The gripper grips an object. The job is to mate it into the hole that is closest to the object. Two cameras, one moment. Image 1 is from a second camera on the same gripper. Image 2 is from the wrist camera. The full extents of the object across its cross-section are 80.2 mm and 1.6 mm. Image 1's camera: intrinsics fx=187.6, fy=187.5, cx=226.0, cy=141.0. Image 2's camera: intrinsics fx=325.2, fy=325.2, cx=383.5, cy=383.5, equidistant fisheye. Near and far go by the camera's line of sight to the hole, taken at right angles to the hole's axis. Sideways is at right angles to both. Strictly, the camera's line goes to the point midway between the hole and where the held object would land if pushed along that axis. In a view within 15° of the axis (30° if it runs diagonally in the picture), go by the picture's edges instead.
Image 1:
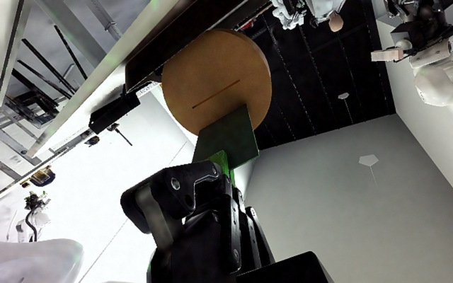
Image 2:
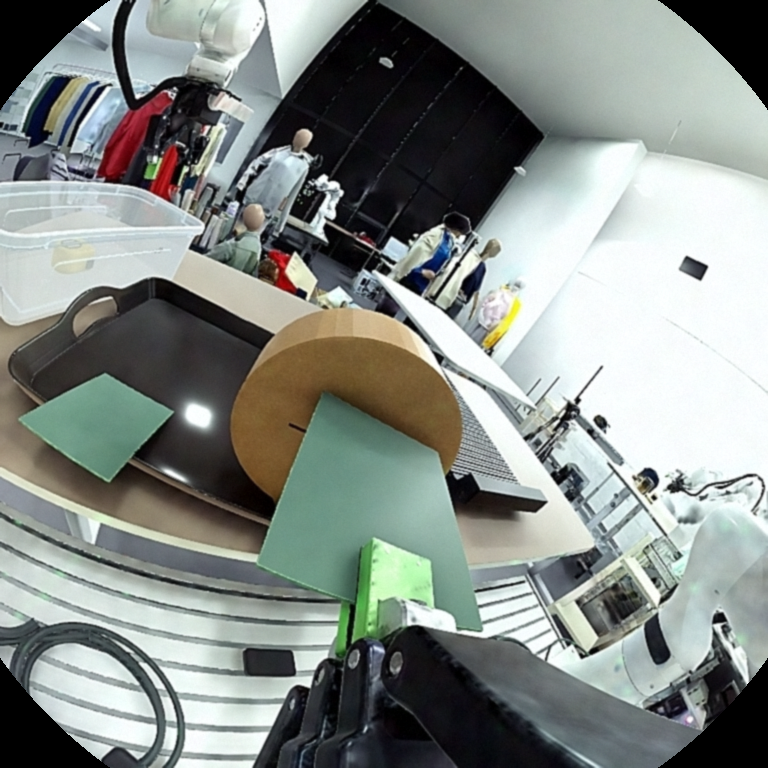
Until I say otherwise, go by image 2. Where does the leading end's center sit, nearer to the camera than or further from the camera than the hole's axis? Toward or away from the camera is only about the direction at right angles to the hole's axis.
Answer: nearer

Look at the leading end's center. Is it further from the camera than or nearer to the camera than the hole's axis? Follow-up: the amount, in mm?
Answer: nearer, 23 mm

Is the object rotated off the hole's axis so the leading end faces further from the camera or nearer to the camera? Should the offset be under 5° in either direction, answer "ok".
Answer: further

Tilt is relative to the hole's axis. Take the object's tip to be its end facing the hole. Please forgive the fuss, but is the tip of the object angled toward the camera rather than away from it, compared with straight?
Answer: No

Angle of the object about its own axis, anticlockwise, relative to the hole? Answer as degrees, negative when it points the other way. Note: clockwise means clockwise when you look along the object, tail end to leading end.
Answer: 0

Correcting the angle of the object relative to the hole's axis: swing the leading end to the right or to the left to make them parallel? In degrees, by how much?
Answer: left, 4°

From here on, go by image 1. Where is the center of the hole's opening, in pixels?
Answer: (214, 94)

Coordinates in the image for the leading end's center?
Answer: (222, 117)

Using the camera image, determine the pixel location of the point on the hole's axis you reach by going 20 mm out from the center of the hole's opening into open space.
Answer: (211, 100)

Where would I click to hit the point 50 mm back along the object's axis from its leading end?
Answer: (221, 135)

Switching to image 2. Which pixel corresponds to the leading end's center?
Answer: (382, 424)

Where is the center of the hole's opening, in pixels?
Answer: (346, 449)

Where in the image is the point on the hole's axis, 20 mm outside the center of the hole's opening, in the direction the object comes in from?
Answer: (346, 470)

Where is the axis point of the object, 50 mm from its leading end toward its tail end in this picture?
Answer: (383, 475)

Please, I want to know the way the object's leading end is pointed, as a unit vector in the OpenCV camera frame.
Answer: [-0.01, -0.36, 0.93]

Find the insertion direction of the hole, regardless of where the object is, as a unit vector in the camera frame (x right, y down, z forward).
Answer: [-0.09, -0.49, 0.87]

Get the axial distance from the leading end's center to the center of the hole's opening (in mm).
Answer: 6 mm

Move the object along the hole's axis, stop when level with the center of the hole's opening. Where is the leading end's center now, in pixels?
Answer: (382, 418)

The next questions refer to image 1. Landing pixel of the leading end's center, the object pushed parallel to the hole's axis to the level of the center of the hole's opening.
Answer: (222, 115)

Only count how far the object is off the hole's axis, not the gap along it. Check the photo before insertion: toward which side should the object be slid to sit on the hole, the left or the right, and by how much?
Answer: The left, 24 mm

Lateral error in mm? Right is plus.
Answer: 24 mm
